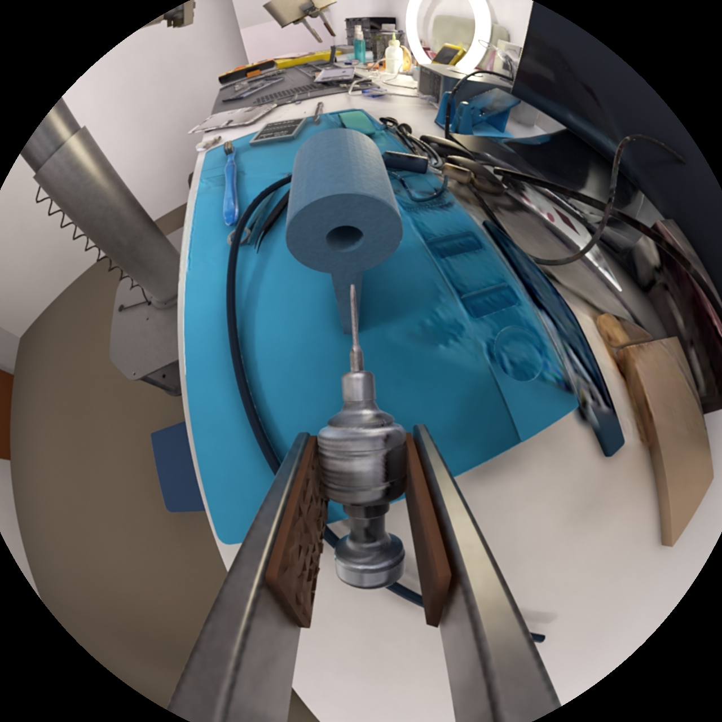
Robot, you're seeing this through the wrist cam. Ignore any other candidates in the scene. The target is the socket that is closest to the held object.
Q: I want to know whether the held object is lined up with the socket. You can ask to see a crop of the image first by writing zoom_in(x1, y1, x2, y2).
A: zoom_in(200, 190, 440, 430)
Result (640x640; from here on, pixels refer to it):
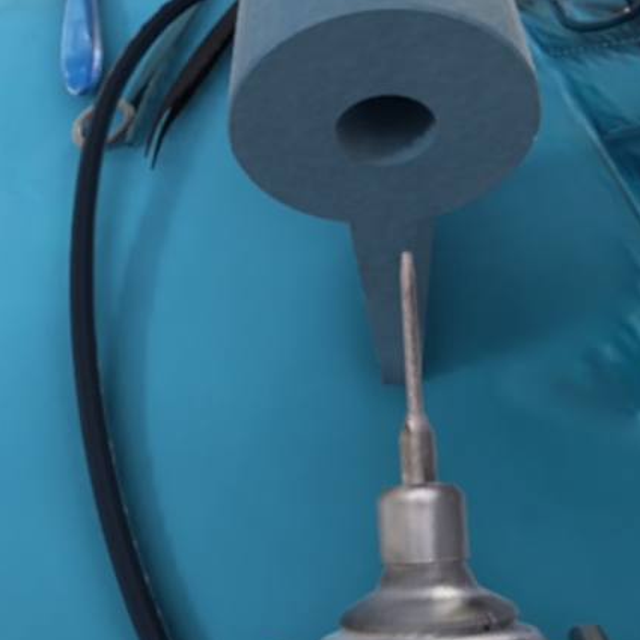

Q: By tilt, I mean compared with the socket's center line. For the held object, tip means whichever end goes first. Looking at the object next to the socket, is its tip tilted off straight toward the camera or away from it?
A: Its tip is tilted off toward the camera.

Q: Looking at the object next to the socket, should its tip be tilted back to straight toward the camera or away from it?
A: Its tip should be tilted back away from the camera.

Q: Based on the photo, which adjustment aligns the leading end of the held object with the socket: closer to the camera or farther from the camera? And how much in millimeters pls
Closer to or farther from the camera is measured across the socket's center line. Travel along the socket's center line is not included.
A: 4.0 mm closer

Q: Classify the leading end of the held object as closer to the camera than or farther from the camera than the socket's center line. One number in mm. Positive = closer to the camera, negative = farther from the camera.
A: -4.0

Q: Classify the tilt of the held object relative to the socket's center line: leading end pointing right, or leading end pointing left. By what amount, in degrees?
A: 2° right

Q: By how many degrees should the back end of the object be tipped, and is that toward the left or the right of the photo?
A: 2°, toward the right.

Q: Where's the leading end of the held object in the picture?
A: (406, 251)

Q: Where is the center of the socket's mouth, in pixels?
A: (385, 131)

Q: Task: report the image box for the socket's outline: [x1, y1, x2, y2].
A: [334, 94, 437, 165]

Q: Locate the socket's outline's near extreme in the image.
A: (382, 94)

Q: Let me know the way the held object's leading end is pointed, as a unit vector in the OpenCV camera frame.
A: [-0.06, -0.99, 0.09]

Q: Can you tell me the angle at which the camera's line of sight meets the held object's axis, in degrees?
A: 69

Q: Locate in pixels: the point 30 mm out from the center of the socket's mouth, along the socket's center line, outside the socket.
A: (406, 351)

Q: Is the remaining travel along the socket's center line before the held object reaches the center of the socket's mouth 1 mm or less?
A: No

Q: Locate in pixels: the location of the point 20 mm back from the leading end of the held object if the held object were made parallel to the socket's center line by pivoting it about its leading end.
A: (423, 414)

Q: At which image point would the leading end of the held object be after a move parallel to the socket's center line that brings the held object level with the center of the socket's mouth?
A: (396, 153)
